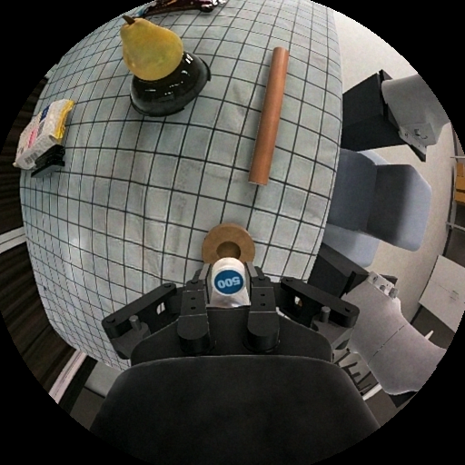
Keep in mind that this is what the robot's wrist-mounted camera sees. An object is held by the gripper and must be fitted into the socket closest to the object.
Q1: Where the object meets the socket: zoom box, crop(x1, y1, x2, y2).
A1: crop(180, 200, 280, 300)
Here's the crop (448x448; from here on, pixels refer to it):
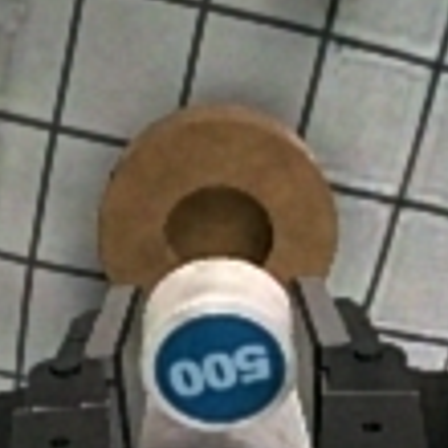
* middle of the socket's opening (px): [218, 238]
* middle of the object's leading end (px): [218, 327]
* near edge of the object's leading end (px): [214, 258]
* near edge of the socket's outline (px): [215, 185]
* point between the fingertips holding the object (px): [219, 337]
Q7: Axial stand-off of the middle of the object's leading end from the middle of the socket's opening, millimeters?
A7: Hard to tell from this far: probably 61 to 85 mm. A closer look would settle it.
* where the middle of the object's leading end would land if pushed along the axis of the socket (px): [212, 211]
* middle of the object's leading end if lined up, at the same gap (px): [226, 361]
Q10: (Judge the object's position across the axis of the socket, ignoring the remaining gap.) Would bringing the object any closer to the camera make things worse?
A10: Yes
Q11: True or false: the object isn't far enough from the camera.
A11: True
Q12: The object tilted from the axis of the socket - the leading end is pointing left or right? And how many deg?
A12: 0 degrees
